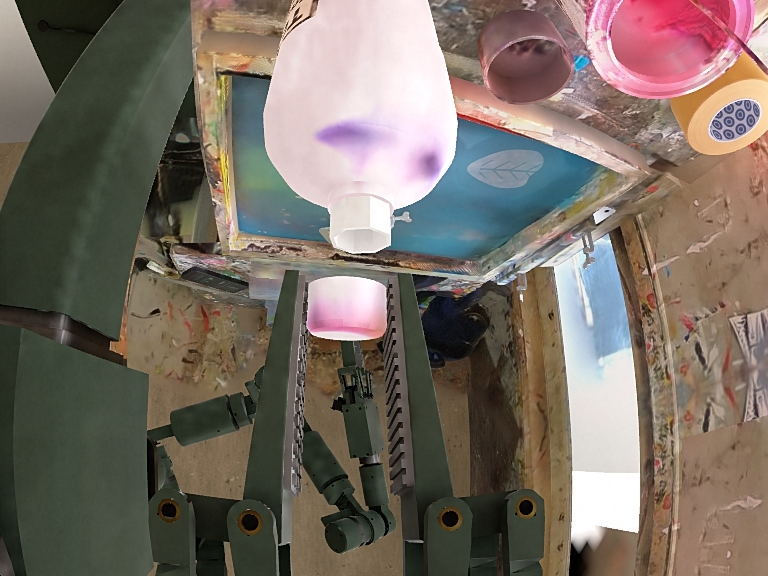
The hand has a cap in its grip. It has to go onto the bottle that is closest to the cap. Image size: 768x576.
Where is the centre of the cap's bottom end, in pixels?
(347, 289)

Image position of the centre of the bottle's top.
(360, 241)

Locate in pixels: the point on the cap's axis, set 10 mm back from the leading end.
(346, 317)

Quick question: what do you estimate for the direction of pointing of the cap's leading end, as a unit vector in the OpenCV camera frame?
[-0.01, -0.95, 0.32]

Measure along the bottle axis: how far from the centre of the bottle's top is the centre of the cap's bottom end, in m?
0.017 m

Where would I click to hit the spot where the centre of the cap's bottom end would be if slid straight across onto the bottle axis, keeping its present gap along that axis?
(360, 285)

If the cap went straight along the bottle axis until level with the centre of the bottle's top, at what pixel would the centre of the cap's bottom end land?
(348, 246)

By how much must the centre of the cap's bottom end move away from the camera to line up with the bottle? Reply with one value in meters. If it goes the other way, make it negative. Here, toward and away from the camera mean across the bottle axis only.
-0.004

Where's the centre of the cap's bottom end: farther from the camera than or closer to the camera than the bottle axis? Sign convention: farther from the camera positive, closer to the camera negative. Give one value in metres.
0.004
